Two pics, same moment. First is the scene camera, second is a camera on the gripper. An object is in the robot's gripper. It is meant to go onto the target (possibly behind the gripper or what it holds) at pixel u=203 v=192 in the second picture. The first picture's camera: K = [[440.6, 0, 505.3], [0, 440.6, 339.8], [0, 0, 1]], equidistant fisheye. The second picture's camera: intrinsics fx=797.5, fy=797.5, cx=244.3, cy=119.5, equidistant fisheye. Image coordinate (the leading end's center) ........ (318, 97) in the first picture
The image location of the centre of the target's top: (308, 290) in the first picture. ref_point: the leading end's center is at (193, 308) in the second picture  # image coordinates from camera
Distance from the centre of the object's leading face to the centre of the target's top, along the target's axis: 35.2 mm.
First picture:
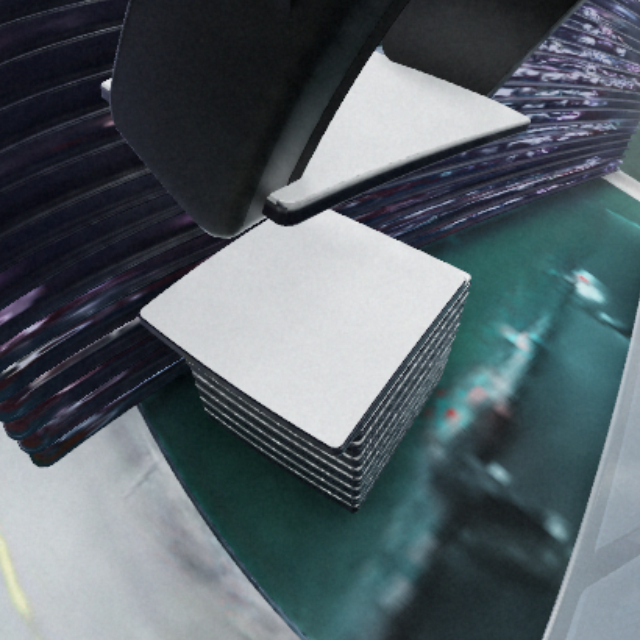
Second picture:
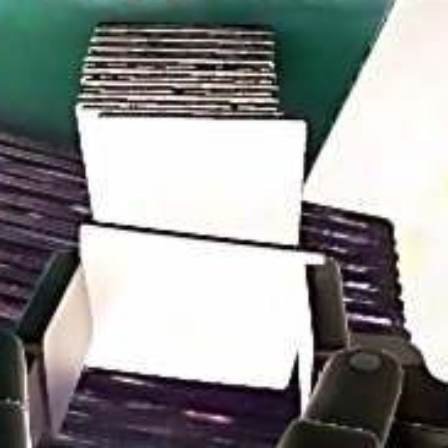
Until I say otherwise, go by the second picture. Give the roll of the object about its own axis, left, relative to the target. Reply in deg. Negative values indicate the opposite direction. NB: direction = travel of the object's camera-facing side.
-8

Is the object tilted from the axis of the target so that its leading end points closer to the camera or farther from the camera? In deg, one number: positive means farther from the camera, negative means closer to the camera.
2

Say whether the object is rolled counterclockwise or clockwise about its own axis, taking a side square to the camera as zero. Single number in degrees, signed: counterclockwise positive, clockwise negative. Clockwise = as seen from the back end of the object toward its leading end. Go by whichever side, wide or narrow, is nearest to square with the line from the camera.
-2

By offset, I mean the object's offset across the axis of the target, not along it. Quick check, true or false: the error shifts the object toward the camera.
False

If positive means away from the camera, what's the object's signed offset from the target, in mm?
+1 mm
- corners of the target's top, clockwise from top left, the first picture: (133, 312), (299, 198), (470, 277), (339, 455)
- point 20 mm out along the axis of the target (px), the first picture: (314, 192)
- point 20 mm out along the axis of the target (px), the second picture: (197, 253)
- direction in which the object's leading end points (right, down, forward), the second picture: [0.03, -0.58, 0.81]
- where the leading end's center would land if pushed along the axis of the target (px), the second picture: (205, 195)
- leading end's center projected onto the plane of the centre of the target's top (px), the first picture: (303, 289)
